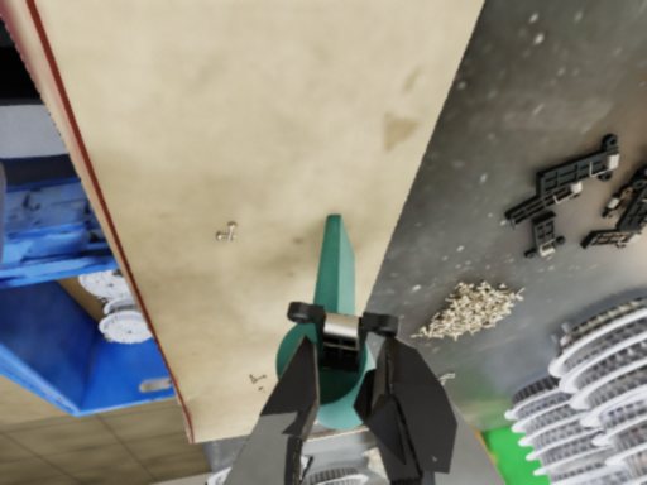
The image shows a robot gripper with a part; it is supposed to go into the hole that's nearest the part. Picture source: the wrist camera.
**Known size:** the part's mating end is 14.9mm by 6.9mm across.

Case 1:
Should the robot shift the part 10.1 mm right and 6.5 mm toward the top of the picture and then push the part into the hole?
Not yet. That move goes the wrong way. Swing the part's tail end 13° left and 9° toward the top of the picture, pivoting on its leading end. Roll it 6° counterclockwise, as seen from its tail end. Move the part 10.1 mm left and 6.5 mm toward the top of the picture. Then push it straight in.
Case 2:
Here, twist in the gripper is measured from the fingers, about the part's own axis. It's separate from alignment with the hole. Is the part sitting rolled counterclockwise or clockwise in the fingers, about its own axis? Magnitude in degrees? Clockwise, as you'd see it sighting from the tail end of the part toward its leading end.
8° clockwise
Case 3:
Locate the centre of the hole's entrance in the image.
(320, 356)
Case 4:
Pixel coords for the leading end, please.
(340, 361)
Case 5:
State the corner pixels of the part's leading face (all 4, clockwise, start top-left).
(322, 349), (360, 355), (358, 374), (319, 367)
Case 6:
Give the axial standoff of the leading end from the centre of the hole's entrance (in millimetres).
8.2
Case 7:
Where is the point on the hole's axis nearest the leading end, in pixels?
(314, 348)
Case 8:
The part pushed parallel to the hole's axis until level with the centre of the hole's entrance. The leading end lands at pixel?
(344, 369)
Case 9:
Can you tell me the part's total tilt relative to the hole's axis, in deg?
16
